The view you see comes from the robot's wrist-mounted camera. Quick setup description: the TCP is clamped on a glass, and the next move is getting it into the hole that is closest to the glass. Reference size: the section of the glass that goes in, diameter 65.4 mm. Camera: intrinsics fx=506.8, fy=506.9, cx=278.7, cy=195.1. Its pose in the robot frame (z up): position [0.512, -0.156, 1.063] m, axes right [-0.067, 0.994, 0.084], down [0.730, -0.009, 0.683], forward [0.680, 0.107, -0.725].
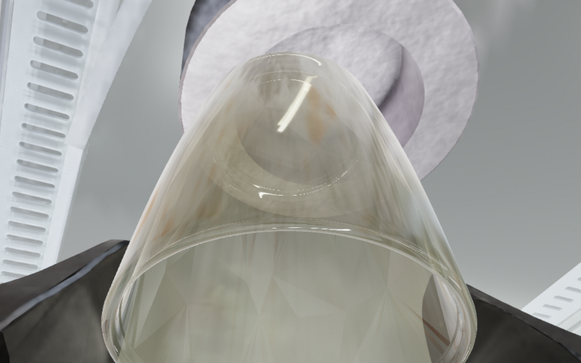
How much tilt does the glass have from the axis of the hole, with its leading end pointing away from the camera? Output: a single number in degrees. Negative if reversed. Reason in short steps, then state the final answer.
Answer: If it were straight, the glass would be seen about 36° from end-on
It's seen about 35° from end-on
Its tail end leans 36 - 35 = 1° towards the camera, so its leading end points away from the camera
=> 1

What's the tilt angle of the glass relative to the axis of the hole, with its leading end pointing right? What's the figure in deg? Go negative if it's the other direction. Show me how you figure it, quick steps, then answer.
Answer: Leading end at (288, 128)
50 mm back along its center line: (288, 246)
If it were straight, that would be at (308, 248)
The difference has a component of 18.4 px left
At about 4.05 px/mm, that's 18.4 / 4.05 = 4.5 mm
Its tail end leans asin(4.5 / 50) = 5° that way, so its leading end points right
=> 5

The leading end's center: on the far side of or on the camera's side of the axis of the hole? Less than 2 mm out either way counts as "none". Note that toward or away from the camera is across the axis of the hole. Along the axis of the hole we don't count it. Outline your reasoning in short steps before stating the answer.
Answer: Leading end at (288, 128), hole at (329, 115)
Gap along the axis ≈ 23.6 mm
Pushed straight in, it lands at (281, 89)
Its miss has a component of 36.0 px towards the camera
Scale that way ≈ 2.33 px/mm
Offset = 36.0 / 2.33 = 15.5 mm
=> camera's side

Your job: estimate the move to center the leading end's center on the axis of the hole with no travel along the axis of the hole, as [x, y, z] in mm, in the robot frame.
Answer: [10.5, 18.6, 0.0]

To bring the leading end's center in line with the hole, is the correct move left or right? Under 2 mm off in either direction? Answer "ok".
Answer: right

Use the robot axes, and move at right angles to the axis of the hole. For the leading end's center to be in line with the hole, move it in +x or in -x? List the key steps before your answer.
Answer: Move right ≈ 14.8 mm, along [-0.29, 0.96, 0.00]
Move away from the camera ≈ 15.4 mm, along [0.96, 0.29, 0.00]
x: 14.8 × -0.29 + 15.4 × 0.96 = 10.5 mm
=> +x

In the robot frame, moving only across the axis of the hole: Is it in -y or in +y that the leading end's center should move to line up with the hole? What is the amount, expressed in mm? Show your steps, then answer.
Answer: Move right ≈ 14.8 mm, along [-0.29, 0.96, 0.00]
Move away from the camera ≈ 15.4 mm, along [0.96, 0.29, 0.00]
y: 14.8 × 0.96 + 15.4 × 0.29 = 18.7 mm
=> +y, 18.7 mm

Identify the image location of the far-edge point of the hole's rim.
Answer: (342, 182)

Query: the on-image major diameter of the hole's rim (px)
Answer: 193 px

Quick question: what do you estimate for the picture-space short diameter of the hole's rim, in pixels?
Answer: 157 px

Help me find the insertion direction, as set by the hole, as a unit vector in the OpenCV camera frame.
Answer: [-0.08, -0.68, 0.73]

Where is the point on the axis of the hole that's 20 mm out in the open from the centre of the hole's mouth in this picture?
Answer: (339, 148)

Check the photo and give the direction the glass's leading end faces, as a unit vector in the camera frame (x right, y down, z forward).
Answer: [0.01, -0.67, 0.74]
